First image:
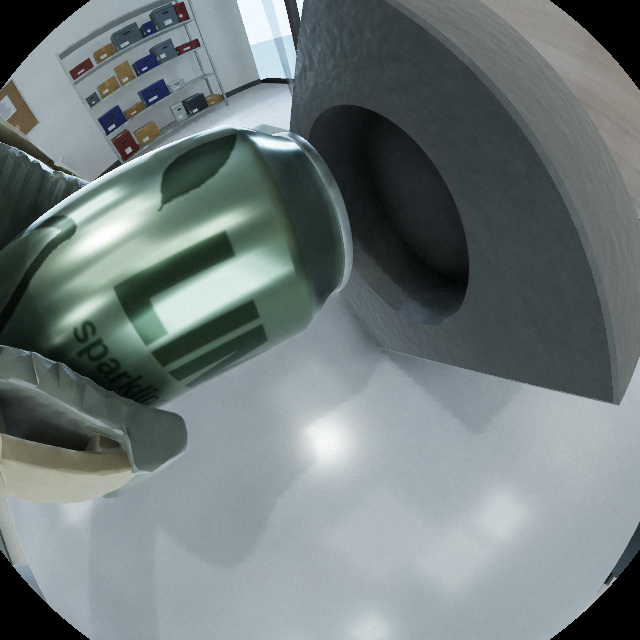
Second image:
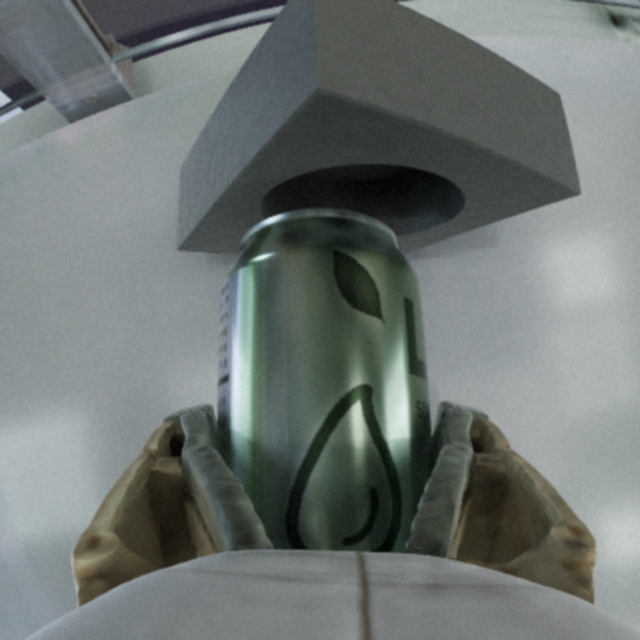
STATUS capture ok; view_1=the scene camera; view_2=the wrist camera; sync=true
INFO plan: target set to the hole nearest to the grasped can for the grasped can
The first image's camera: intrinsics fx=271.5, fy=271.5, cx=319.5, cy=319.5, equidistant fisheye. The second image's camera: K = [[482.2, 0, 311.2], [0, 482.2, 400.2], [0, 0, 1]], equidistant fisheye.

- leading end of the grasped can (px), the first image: [302, 214]
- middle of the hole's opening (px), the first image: [371, 223]
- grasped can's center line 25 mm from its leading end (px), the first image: [226, 244]
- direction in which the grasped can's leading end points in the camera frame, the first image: [0.85, -0.44, 0.29]
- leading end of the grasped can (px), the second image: [318, 248]
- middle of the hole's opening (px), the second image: [362, 208]
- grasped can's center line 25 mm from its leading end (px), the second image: [321, 317]
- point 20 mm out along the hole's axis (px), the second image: [365, 263]
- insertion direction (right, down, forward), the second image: [-0.03, -1.00, -0.02]
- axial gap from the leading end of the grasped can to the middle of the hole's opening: 15 mm
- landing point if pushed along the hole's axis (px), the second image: [317, 208]
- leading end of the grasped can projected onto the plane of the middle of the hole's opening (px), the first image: [340, 195]
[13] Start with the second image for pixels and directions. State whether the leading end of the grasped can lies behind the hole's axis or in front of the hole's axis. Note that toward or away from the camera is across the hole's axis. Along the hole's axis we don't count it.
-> in front
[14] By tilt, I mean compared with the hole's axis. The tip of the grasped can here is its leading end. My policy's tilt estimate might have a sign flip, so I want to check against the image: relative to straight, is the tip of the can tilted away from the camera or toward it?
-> The tip is tilted away from the camera.
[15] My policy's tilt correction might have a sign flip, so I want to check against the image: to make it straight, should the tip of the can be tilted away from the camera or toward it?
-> The tip should be tilted toward the camera.
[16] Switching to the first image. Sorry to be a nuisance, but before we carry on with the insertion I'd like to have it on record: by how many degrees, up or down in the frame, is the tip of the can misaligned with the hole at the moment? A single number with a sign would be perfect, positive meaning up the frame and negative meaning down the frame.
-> -7°
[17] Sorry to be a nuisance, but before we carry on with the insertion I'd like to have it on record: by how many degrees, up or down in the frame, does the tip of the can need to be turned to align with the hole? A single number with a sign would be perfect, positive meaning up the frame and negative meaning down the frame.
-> +7°
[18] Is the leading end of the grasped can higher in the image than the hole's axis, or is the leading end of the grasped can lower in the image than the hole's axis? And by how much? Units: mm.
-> 12 mm higher
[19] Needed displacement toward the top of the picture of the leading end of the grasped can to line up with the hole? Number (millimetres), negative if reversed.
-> -12
